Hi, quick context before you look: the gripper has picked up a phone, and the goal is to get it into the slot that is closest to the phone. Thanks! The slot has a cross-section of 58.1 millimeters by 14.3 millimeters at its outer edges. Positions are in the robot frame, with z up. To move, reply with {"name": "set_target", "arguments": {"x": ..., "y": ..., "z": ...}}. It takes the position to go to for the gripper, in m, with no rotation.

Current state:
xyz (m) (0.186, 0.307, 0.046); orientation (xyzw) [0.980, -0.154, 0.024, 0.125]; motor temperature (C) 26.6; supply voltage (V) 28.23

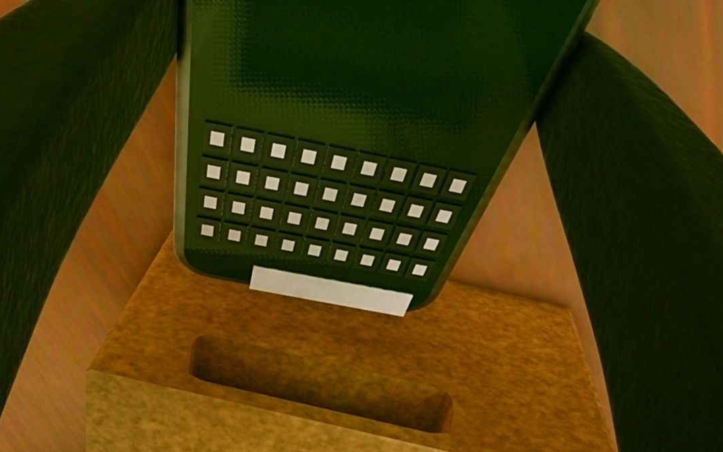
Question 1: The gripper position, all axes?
(0.186, 0.307, 0.046)
